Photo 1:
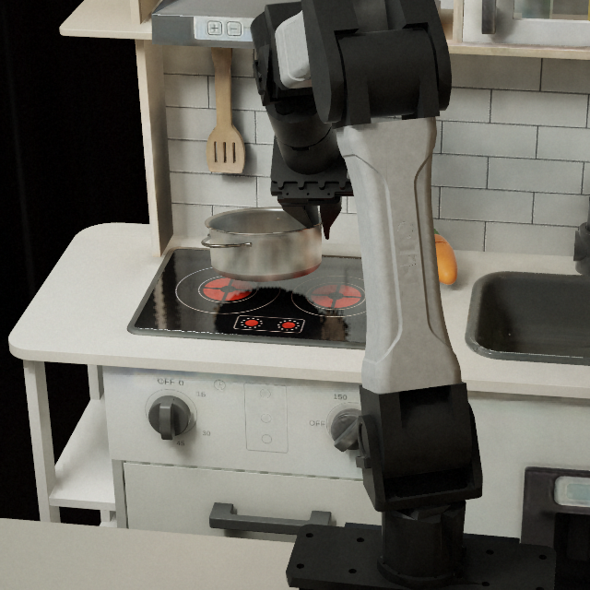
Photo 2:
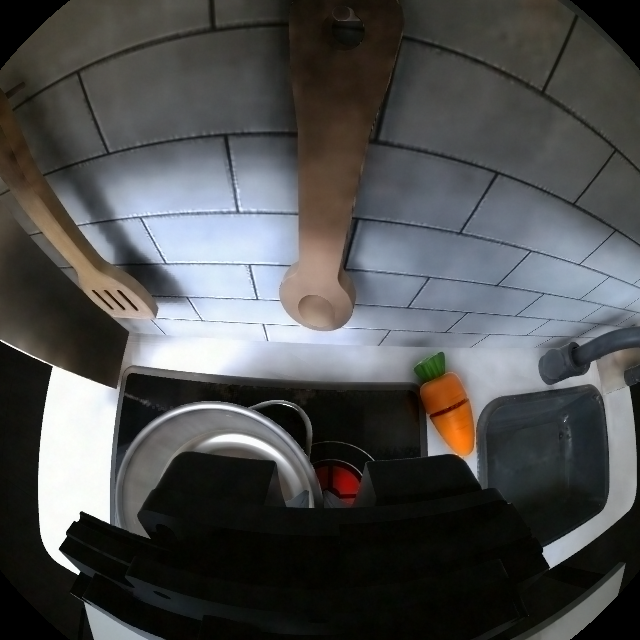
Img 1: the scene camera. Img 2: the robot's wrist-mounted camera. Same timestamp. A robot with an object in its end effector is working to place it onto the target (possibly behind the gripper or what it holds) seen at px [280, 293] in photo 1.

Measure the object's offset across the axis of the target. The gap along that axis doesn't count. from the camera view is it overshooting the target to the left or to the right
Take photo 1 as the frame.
to the left
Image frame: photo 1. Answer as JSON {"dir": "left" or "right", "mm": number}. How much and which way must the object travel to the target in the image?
{"dir": "right", "mm": 13.6}
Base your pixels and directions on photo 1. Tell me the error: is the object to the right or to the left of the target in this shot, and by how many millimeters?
To the left, 13.6 millimeters
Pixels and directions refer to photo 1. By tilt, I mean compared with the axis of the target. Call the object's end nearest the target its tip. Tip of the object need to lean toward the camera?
No
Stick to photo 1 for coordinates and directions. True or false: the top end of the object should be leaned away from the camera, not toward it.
False
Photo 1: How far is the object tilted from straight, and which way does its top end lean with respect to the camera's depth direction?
12 degrees, top end away from the camera
